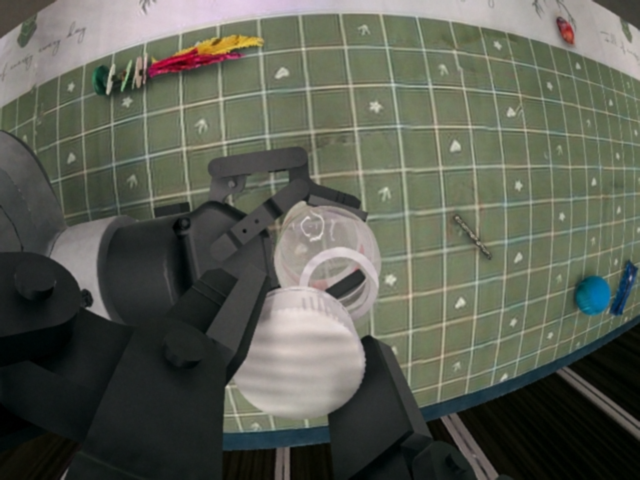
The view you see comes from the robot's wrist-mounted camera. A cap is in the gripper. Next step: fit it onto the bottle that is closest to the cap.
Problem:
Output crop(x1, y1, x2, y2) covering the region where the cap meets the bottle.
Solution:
crop(140, 190, 420, 470)
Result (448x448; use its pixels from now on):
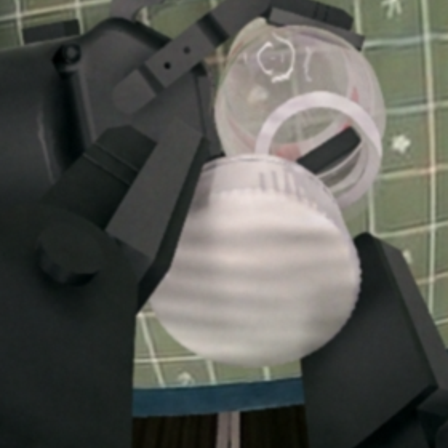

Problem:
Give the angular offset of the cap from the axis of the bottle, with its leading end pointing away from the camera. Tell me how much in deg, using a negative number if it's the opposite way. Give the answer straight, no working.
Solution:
0.0
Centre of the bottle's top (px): (319, 156)
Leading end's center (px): (251, 240)
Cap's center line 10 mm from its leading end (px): (252, 270)
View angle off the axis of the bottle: 20.0°
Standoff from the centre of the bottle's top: 44 mm
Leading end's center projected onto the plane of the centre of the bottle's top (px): (249, 159)
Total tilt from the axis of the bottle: 0.1°
